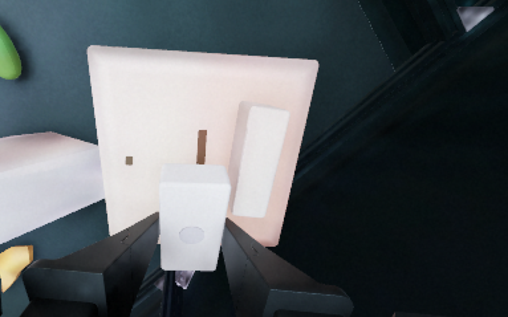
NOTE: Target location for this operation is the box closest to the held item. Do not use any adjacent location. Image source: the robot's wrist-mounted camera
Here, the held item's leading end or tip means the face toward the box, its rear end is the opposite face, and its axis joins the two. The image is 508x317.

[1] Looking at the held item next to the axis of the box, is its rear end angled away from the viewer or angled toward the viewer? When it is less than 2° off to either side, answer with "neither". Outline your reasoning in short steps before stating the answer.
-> If it were straight, the held item would be seen about 34° from end-on
It's seen about 44° from end-on
Its rear end leans 44 - 34 = 10° away from the viewer, so its leading end points toward the viewer
So: Away
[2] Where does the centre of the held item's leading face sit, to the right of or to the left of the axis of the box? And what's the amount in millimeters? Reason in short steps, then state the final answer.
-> Leading end at x=191, y=209, box at x=199, y=164
Gap along the axis ≈ 20.3 mm
Pushed straight on, it lands at x=190, y=195
Its miss has a component of 10.7 px to the left
Scale that way ≈ 1.27 px/mm
Offset = 10.7 / 1.27 = 8.4 mm
So: Left, 8.4 mm
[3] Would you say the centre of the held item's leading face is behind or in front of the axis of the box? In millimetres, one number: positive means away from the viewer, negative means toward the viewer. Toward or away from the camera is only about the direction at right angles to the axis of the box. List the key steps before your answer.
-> Leading end at x=191, y=209, box at x=199, y=164
Gap along the axis ≈ 20.3 mm
Pushed straight on, it lands at x=190, y=195
Its miss has a component of 30.1 px away from the viewer
Scale that way ≈ 1.15 px/mm
Offset = 30.1 / 1.15 = 26.2 mm
So: 26.2
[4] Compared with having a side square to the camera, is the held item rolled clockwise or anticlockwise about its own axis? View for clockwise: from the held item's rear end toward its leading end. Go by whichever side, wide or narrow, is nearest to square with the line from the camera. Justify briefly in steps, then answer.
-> Across its leading end, its midline runs from x=163, y=209 to x=218, y=210
Square to the camera, that would run from x=163, y=210 to x=218, y=208
So it's rolled about 4° clockwise
So: Clockwise
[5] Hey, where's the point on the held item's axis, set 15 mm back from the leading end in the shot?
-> x=191, y=226
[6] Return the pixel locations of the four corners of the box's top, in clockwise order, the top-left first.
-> x=85, y=44, x=321, y=58, x=277, y=247, x=108, y=244
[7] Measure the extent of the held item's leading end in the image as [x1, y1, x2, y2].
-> [162, 161, 225, 245]
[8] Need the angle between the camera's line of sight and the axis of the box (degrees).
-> 22°
